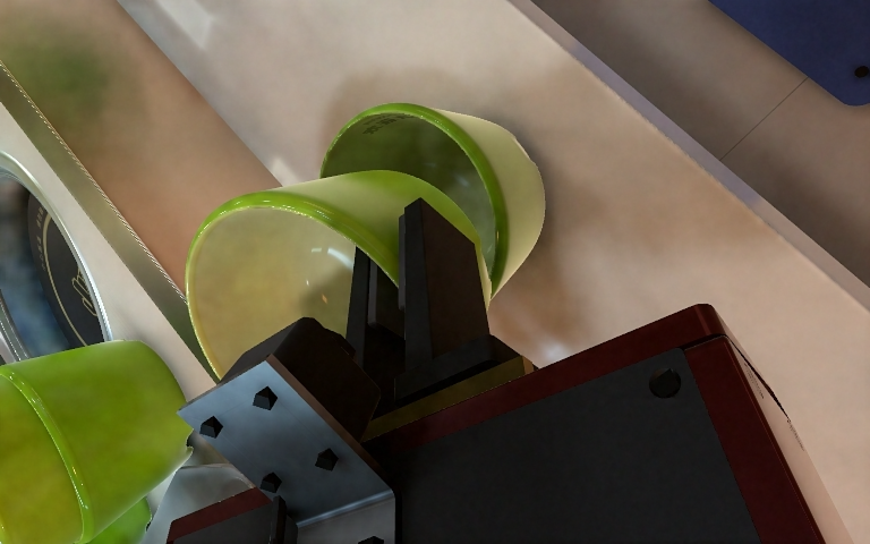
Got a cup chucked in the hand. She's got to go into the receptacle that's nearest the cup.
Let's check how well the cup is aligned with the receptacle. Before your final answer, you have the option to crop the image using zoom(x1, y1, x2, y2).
zoom(200, 0, 670, 470)
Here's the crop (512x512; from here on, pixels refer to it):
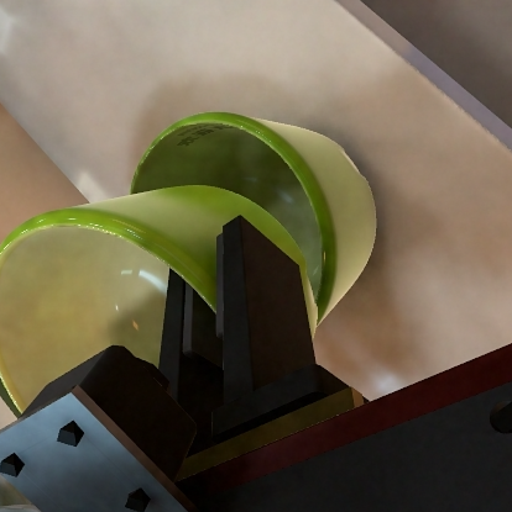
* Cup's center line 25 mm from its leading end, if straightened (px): [174, 309]
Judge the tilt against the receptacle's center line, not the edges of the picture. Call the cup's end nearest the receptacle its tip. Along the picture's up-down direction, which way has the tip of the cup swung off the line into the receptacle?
Upward
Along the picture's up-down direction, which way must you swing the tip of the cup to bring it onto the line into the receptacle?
Downward
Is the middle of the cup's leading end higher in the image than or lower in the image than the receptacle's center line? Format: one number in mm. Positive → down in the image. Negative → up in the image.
+17.5
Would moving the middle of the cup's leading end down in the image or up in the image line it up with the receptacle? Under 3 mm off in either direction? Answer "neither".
Up
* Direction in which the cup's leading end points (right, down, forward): [0.42, -0.42, 0.81]
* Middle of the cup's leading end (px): [215, 291]
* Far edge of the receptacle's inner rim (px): [141, 279]
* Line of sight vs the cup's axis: 39 degrees
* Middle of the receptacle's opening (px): [215, 246]
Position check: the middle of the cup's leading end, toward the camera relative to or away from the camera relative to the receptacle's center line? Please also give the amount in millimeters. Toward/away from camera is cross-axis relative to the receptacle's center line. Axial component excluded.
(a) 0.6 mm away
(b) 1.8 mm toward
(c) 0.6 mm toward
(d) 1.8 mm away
b
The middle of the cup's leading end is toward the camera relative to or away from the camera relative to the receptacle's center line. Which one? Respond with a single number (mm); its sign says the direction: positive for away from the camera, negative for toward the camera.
-1.8
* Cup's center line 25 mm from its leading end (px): [183, 318]
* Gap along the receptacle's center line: 13.1 mm
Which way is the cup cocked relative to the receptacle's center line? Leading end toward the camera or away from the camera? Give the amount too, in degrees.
5 degrees away
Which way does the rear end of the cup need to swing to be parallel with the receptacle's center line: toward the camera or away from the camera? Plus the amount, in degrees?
5 degrees away
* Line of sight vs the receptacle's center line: 40 degrees
